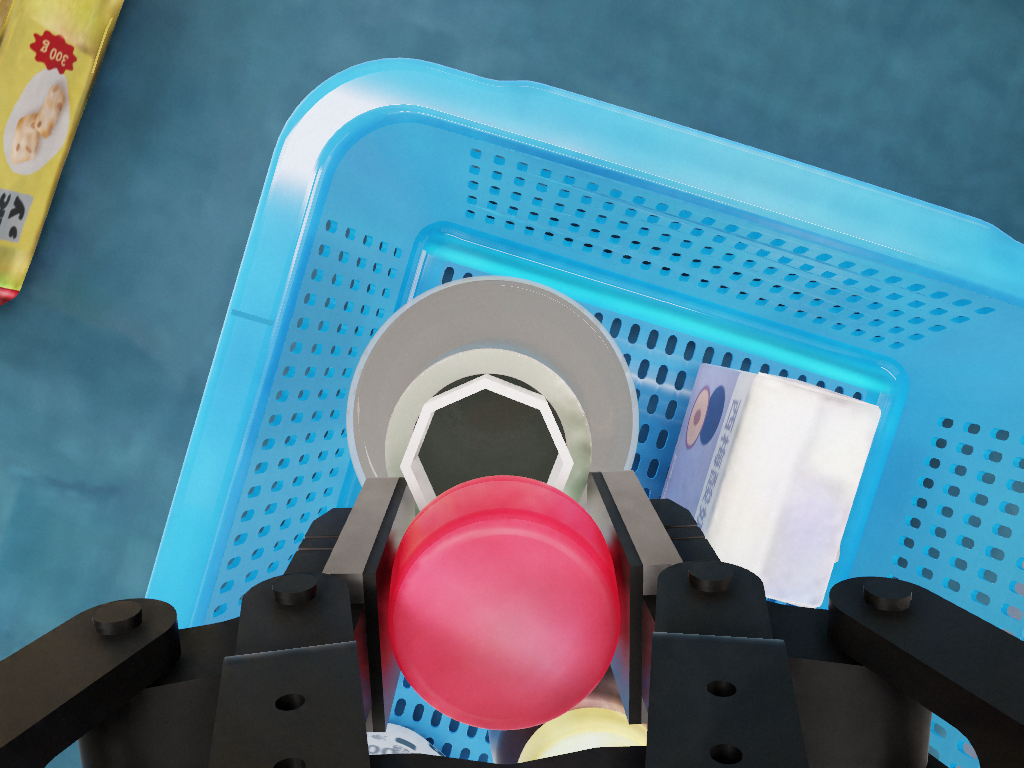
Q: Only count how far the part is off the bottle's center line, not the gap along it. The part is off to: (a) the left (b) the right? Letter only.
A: b
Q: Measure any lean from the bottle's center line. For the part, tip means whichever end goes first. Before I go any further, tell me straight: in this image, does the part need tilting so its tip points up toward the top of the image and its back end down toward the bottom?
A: No
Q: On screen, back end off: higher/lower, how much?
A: Lower, 6°
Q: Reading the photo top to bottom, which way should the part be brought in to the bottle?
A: Toward the top
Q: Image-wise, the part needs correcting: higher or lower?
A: Higher
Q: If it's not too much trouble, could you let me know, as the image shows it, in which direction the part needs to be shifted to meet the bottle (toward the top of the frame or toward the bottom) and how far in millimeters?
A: Toward the top of the frame, 15.2 mm
